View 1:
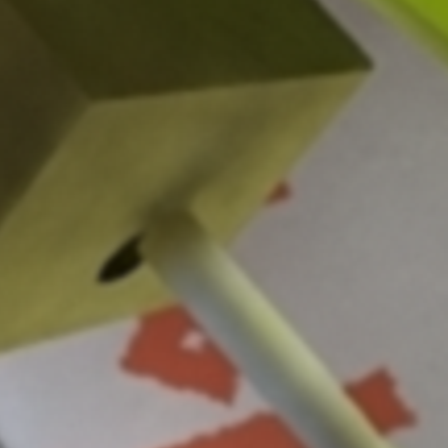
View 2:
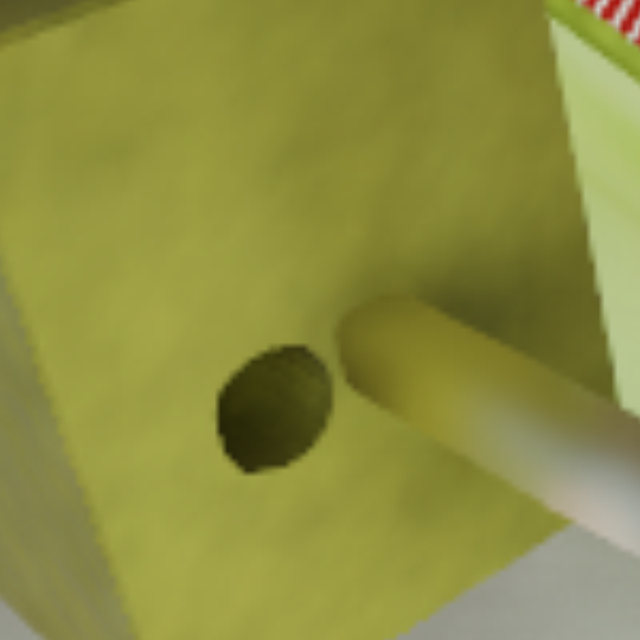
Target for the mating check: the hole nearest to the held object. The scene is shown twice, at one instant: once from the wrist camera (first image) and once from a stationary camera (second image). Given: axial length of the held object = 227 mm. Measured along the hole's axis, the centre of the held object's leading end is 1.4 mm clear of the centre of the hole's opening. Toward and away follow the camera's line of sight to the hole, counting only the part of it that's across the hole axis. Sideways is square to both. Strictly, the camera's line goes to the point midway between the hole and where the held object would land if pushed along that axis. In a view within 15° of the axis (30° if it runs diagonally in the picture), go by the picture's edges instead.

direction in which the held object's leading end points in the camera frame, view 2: [-0.67, -0.29, 0.69]

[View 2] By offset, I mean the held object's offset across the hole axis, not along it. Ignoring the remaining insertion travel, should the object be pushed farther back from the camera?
No.

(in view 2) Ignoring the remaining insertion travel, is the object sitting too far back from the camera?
Yes.
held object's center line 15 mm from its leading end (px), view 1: (262, 347)
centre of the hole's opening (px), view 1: (129, 257)
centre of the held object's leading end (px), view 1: (159, 226)

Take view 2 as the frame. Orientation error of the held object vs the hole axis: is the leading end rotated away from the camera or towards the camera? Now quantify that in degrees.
0°
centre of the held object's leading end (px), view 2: (370, 337)
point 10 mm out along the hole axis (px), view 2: (374, 473)
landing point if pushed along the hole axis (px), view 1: (150, 215)
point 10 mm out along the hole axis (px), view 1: (194, 336)
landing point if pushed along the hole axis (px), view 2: (357, 329)
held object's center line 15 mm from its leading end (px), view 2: (534, 429)
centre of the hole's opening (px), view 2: (274, 409)
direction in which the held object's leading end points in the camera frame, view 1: [-0.64, -0.72, 0.25]

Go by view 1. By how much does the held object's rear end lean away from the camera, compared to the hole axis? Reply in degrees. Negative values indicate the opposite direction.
0
